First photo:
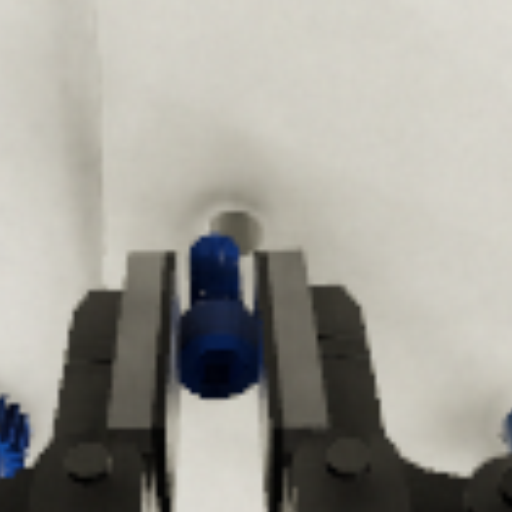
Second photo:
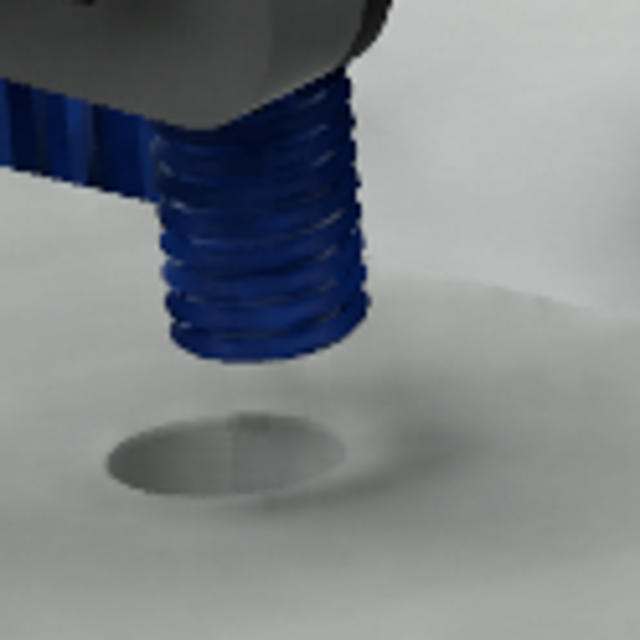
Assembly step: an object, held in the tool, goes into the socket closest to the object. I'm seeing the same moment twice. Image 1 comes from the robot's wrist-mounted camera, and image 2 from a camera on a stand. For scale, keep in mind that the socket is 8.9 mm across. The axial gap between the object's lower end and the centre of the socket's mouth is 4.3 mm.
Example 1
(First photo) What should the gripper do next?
Swing the object's tail end 4° left and 4° farther from the camera, pivoting on its leading end. Shift the object 3 mm right. Then guide it straight in.
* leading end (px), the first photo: (213, 253)
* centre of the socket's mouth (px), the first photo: (233, 235)
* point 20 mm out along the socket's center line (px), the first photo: (228, 323)
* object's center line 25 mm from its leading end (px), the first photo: (218, 360)
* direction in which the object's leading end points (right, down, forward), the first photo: [-0.01, -0.37, 0.93]
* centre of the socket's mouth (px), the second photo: (227, 450)
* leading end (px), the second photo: (268, 320)
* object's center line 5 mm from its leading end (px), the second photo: (258, 199)
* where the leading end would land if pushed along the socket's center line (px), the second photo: (276, 427)
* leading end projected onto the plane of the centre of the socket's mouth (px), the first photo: (215, 235)
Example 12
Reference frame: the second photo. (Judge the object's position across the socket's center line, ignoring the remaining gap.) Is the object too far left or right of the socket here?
right
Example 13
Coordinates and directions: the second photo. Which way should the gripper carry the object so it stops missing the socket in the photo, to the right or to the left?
It should carry it to the left.
